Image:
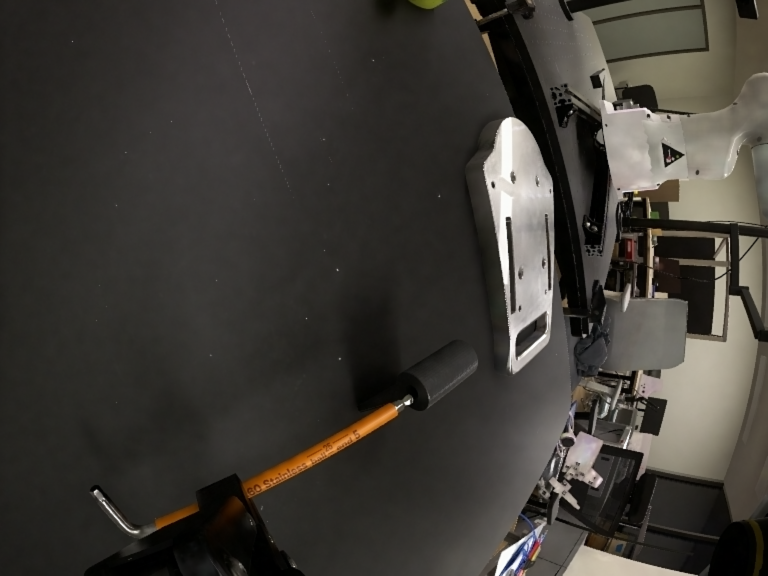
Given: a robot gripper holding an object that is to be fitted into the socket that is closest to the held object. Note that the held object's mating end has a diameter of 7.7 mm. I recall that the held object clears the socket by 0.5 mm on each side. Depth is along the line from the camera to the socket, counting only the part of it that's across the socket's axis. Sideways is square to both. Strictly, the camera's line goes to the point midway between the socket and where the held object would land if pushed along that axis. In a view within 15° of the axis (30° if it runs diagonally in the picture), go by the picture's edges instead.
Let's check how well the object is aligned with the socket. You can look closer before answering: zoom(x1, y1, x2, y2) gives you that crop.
zoom(350, 330, 450, 430)
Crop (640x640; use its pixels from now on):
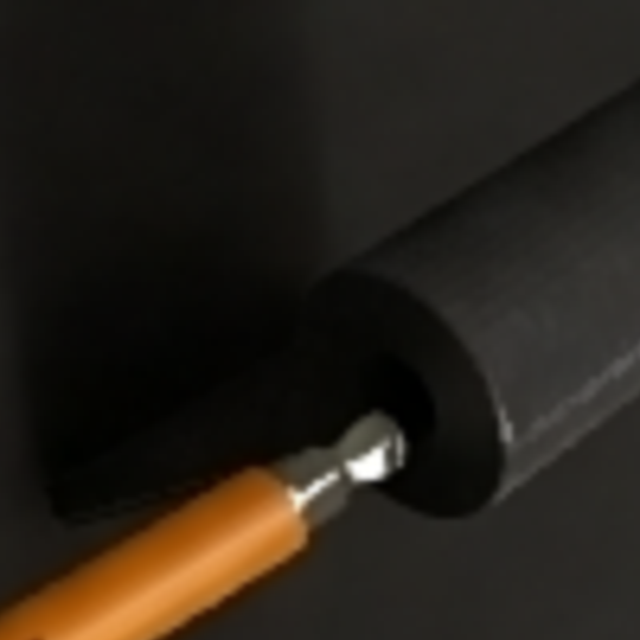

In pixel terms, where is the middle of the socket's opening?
[396, 397]

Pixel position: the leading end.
[391, 433]

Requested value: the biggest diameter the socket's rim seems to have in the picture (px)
105

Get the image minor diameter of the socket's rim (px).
61

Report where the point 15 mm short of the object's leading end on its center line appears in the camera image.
[244, 526]

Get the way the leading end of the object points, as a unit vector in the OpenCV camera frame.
[0.80, -0.34, 0.50]

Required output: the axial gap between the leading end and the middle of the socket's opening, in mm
2.4

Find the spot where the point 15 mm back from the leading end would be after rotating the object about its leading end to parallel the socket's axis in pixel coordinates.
[258, 522]

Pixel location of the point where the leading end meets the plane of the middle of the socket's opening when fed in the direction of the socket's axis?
[411, 420]

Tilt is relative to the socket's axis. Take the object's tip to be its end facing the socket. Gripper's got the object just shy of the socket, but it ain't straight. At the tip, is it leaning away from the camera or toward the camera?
Toward

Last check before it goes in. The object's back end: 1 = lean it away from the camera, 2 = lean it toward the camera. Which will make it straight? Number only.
2
